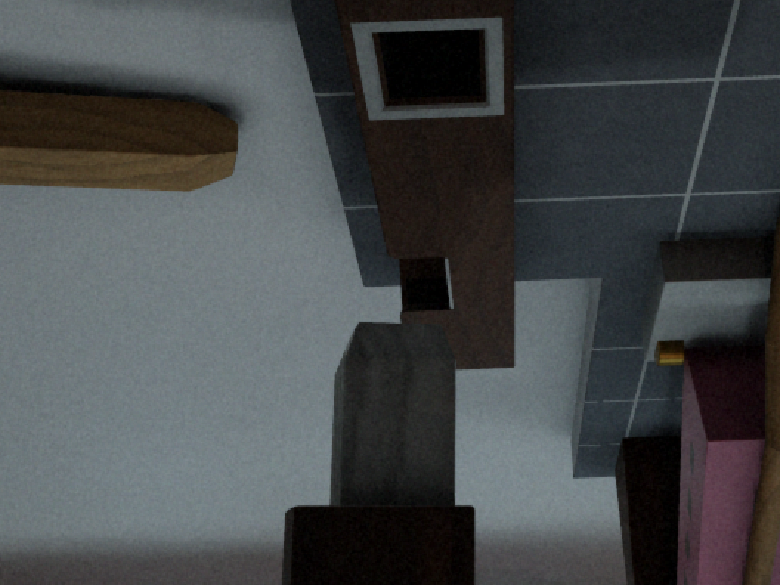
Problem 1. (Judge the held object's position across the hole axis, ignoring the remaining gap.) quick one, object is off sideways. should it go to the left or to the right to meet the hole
to the right
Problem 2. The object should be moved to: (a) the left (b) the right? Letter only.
b
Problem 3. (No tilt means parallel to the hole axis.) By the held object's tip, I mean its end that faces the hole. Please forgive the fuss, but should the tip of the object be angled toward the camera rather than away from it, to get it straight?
No
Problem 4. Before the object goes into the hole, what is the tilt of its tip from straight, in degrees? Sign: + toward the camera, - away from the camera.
+14°
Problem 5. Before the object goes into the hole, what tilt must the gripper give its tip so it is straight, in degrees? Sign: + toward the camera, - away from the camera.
-14°
